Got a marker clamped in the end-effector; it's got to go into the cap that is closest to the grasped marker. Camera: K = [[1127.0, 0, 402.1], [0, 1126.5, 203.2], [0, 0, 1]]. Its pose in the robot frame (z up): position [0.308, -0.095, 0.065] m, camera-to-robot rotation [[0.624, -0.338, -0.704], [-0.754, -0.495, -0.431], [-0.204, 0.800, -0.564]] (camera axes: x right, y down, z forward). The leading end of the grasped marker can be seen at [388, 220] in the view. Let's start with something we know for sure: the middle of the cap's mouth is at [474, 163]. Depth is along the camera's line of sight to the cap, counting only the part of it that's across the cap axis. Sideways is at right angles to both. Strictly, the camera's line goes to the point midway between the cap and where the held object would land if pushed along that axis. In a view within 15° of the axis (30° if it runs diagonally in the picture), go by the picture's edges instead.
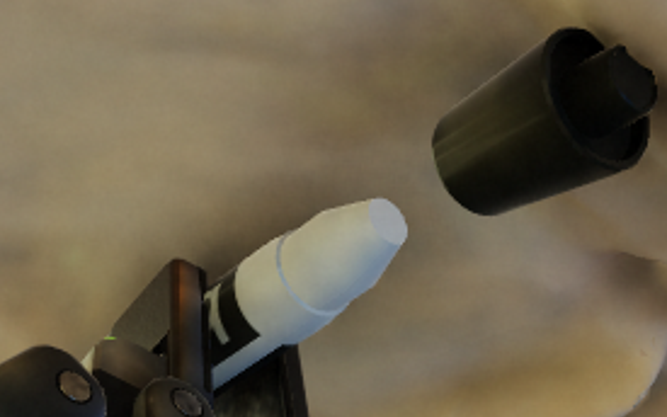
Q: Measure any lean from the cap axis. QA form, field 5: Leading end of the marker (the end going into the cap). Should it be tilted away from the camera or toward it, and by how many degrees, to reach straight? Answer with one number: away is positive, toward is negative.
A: -10°
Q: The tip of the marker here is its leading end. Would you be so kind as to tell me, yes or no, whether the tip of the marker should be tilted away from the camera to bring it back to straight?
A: No
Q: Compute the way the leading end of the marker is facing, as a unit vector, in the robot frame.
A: [0.98, -0.03, -0.19]
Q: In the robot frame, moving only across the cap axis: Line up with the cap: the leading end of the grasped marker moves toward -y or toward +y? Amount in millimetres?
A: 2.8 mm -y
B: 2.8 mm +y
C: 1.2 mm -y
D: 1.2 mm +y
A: B
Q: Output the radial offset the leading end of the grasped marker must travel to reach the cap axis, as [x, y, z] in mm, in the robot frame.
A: [0.0, 2.8, 1.1]
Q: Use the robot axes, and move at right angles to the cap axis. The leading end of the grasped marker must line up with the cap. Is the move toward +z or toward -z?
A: +z
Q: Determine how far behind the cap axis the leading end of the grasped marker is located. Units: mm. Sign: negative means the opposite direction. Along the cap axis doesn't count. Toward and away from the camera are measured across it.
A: 2.6
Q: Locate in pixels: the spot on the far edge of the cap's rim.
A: [504, 147]
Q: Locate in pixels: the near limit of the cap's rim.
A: [442, 179]
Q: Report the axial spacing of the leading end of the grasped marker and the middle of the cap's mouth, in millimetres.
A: 23.2 mm
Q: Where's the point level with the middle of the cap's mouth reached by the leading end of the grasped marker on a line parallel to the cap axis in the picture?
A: [490, 167]
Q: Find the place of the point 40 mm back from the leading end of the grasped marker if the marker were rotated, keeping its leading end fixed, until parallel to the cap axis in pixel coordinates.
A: [251, 292]
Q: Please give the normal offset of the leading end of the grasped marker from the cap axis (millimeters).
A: 3.0 mm
